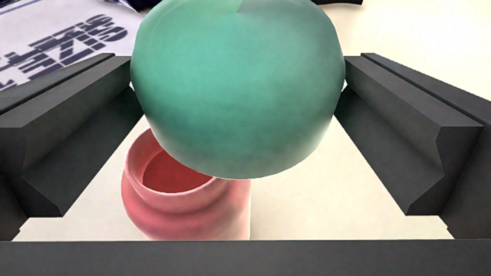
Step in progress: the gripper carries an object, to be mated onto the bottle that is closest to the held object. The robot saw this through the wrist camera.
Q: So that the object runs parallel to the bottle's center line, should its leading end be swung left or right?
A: Left

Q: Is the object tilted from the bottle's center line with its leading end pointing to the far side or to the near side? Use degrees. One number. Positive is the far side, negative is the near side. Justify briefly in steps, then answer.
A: Leading end at (239, 104)
30 mm back along its center line: (237, 44)
If it were straight, that would be at (237, 37)
The difference has a component of 6.3 px to the near side
At about 1.69 px/mm, that's 6.3 / 1.69 = 3.7 mm
Its back end leans asin(3.7 / 30) = 7° that way, so its leading end points to the far side
Answer: +7

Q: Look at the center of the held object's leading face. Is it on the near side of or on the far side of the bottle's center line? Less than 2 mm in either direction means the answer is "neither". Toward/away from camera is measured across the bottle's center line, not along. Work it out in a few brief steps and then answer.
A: Leading end at (239, 104), bottle at (178, 152)
Gap along the axis ≈ 38.5 mm
Pushed straight on, it lands at (240, 157)
Its miss has a component of 16.4 px to the near side
Scale that way ≈ 1.49 px/mm
Offset = 16.4 / 1.49 = 11.0 mm
Answer: Near side

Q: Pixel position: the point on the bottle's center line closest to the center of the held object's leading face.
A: (161, 98)
